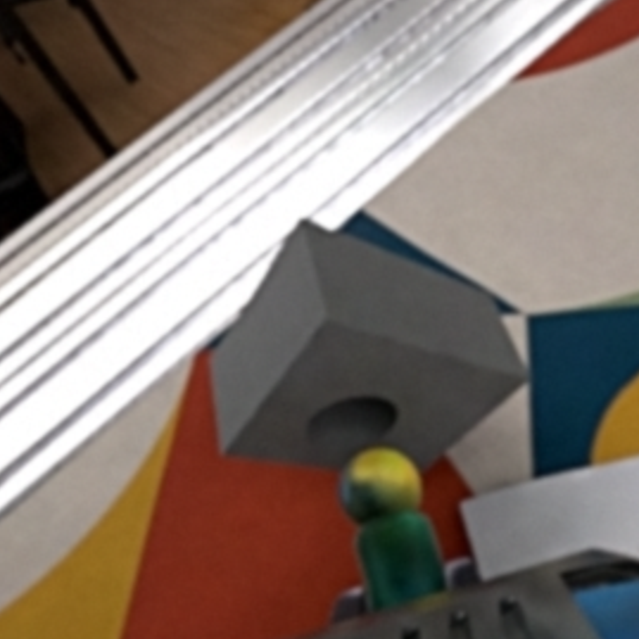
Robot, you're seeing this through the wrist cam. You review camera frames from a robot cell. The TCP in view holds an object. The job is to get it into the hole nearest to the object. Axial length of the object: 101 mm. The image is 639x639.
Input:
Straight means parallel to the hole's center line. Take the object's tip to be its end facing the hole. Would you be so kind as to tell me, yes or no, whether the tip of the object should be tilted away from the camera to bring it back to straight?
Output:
Yes
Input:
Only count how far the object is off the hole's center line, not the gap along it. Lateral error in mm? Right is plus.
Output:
2.7 mm
